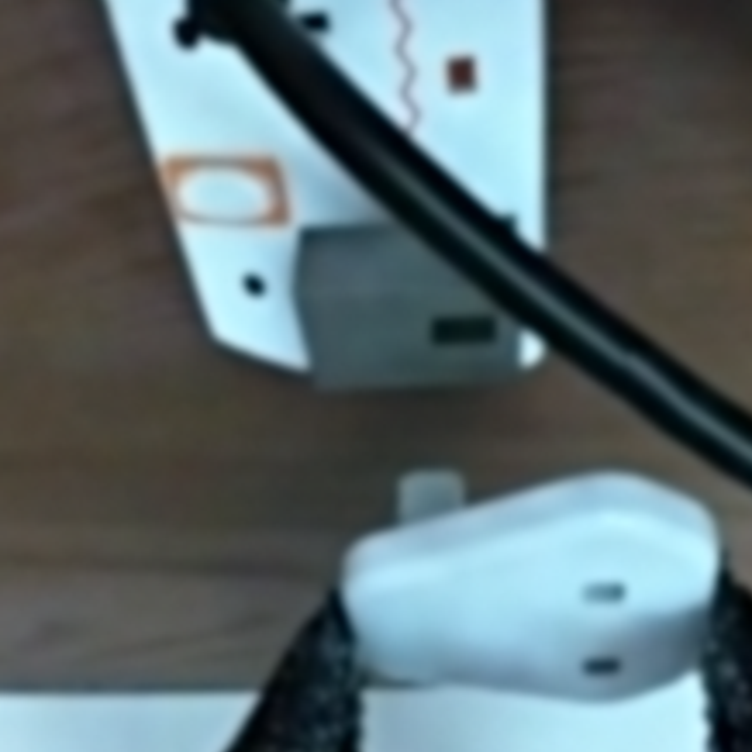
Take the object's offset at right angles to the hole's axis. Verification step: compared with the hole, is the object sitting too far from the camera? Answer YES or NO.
NO

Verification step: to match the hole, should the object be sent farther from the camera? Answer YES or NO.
YES

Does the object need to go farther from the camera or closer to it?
Farther from the camera, by 7.7 mm.

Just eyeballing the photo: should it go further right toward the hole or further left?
It should go further right.

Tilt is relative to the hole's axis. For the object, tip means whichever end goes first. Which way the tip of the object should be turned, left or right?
It should be turned to the left.

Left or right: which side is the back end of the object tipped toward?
Left
